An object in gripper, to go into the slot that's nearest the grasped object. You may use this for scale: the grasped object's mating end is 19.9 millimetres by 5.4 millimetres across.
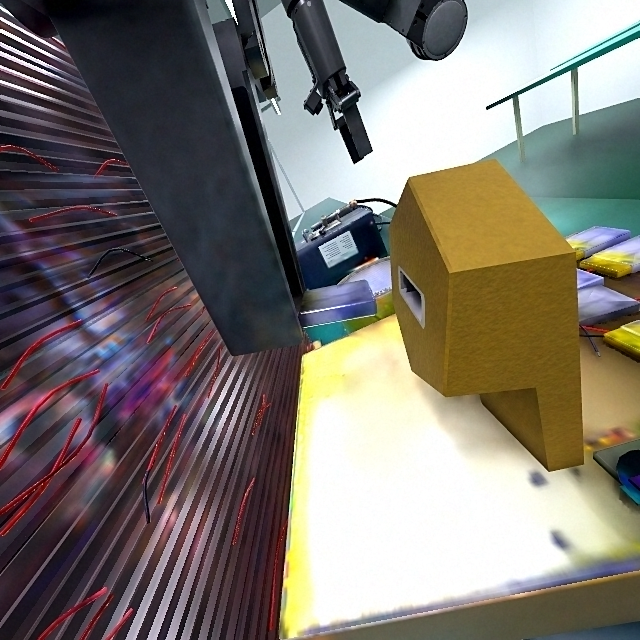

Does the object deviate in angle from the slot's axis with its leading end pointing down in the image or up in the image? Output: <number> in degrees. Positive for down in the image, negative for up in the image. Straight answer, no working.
-1.4
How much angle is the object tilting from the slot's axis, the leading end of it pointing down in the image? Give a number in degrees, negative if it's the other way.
-1.4
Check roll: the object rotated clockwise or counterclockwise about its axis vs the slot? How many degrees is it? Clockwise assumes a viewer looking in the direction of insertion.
Counterclockwise, 2.4 degrees
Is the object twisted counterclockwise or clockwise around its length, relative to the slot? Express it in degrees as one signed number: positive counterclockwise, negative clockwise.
2.4
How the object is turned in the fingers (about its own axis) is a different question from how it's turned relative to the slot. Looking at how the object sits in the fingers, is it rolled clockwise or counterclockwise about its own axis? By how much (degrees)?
Counterclockwise, 2.1 degrees
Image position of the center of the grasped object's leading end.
(372, 295)
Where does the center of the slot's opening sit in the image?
(409, 293)
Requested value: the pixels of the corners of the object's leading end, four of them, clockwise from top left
(366, 278), (376, 298), (378, 315), (368, 292)
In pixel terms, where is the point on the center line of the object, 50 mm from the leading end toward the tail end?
(228, 322)
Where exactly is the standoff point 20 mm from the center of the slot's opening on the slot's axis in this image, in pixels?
(347, 303)
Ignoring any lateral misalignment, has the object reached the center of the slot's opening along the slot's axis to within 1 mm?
No
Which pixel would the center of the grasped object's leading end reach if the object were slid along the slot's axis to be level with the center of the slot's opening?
(409, 289)
